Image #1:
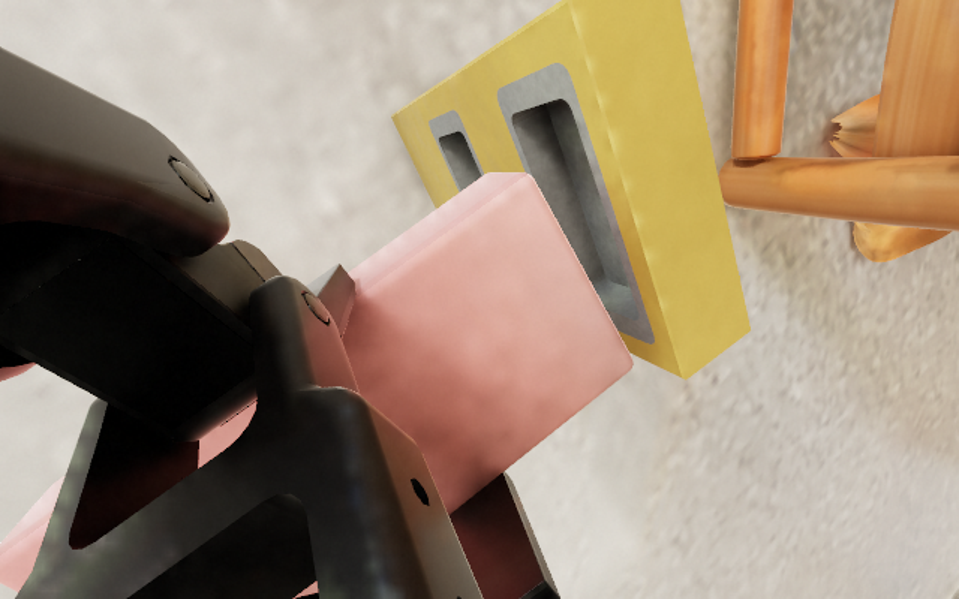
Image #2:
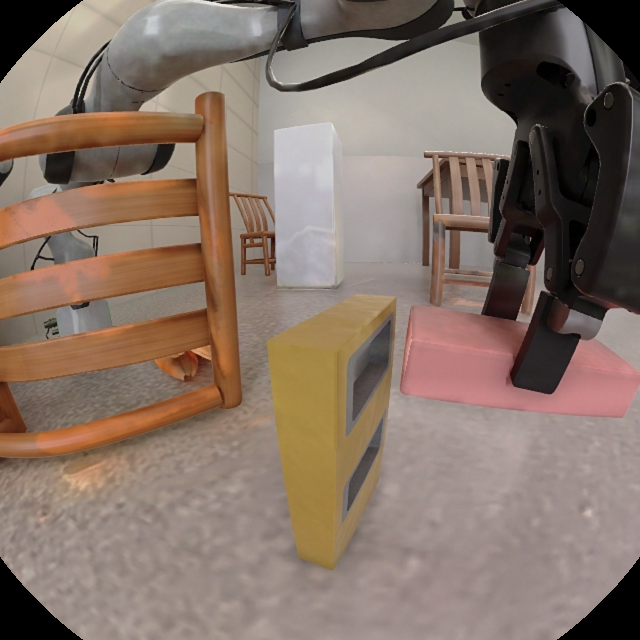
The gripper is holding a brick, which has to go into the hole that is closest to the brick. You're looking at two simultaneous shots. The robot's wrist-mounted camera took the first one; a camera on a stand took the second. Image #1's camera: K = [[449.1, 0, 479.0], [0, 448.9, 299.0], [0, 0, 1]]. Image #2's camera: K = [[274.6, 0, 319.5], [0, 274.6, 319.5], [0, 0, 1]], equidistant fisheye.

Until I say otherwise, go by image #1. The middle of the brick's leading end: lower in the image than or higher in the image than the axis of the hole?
lower
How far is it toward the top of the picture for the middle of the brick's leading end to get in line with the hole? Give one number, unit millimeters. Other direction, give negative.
10.3
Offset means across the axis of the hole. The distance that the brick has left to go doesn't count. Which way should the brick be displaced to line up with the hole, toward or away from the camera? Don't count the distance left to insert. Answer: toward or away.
away
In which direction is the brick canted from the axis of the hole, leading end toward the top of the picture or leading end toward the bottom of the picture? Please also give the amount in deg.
up, 5°
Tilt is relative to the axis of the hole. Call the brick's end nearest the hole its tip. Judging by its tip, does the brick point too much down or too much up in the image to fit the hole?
up
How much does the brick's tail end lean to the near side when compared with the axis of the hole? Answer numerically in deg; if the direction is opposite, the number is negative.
-8
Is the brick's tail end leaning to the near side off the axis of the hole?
no
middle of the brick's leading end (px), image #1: (566, 267)
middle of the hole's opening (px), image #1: (574, 218)
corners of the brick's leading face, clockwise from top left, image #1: (492, 169), (532, 168), (640, 366), (589, 334)
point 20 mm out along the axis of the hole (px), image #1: (518, 252)
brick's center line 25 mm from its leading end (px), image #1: (490, 325)
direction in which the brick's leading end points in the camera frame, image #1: [0.80, -0.60, 0.10]
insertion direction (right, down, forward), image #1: [0.83, -0.51, 0.23]
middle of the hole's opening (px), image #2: (375, 363)
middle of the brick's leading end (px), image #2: (406, 341)
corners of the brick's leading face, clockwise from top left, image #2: (411, 303), (409, 339), (398, 394), (404, 343)
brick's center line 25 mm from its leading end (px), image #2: (455, 349)
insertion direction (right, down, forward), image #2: [-0.89, -0.10, 0.44]
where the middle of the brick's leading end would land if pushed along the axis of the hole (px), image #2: (379, 338)
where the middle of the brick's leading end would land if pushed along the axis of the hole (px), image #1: (606, 242)
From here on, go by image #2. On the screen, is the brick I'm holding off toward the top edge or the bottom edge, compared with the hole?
top
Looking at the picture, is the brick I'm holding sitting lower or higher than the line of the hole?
higher
